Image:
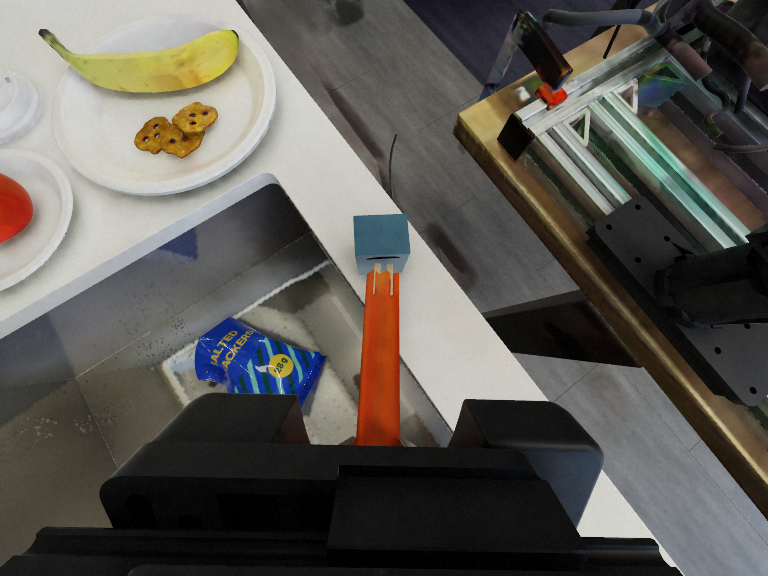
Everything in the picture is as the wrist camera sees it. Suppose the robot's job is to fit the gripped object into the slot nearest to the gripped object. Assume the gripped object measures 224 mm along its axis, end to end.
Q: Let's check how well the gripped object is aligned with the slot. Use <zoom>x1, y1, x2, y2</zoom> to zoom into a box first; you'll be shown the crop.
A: <zoom>310, 230, 480, 400</zoom>
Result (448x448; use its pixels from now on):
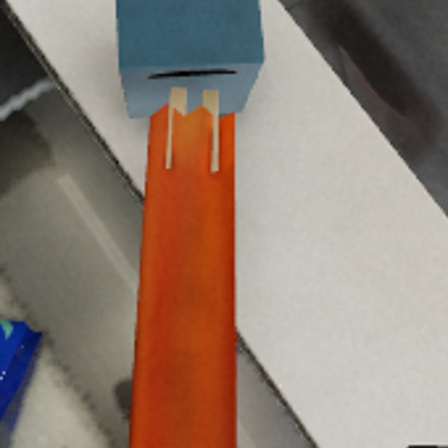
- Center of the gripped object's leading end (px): (194, 91)
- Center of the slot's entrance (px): (192, 73)
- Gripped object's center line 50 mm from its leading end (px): (189, 246)
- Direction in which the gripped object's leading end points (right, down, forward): [0.03, -0.88, 0.47]
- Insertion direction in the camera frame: [-0.07, -0.98, 0.20]
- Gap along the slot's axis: 4.6 mm
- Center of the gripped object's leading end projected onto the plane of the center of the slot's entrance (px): (193, 77)
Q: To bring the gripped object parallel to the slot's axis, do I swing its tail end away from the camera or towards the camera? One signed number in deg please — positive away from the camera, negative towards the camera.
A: 16.6
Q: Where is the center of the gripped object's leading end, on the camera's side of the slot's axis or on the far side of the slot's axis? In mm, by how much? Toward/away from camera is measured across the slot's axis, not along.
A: Hard to tell from this view: probably between 5.0 mm to the camera's side and 6.0 mm to the far side. A closer look or another angle would help.
